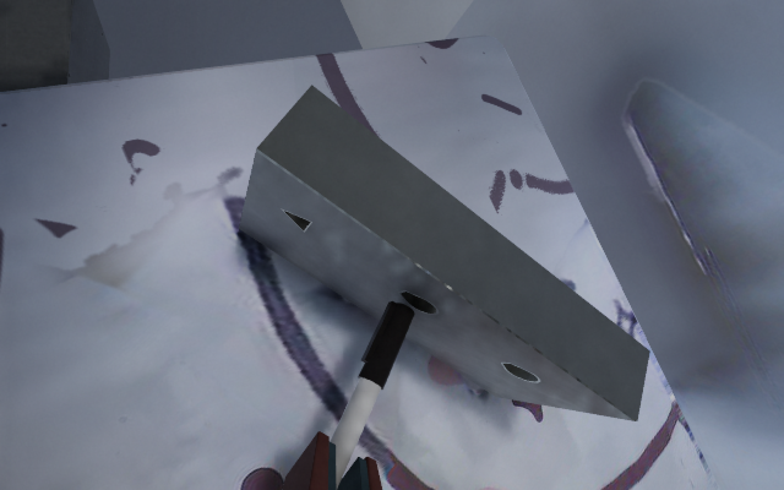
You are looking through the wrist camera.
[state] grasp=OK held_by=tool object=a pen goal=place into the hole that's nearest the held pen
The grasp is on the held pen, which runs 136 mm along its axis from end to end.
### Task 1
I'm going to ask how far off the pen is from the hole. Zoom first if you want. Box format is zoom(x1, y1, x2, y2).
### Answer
zoom(320, 260, 460, 400)
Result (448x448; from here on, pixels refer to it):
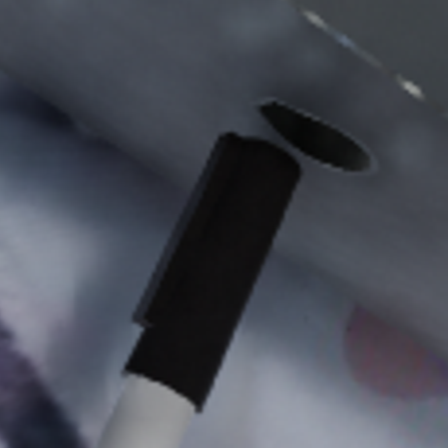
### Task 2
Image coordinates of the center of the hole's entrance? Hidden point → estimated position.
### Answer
(314, 138)
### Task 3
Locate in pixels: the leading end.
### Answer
(264, 150)
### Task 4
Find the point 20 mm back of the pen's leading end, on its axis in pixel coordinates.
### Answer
(202, 284)
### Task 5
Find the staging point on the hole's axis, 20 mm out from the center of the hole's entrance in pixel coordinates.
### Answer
(248, 272)
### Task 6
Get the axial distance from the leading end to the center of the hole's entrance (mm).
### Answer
4.0
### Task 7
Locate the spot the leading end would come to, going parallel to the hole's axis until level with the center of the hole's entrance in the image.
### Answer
(277, 124)
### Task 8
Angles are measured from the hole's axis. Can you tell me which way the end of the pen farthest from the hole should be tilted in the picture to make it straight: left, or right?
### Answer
Left
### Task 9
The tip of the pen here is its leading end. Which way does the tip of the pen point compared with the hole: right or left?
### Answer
Left
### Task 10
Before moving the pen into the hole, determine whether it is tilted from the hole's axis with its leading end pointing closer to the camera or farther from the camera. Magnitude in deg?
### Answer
4.0 degrees farther
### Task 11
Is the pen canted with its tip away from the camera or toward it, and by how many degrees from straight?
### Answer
Tip away from the camera, 4.0°
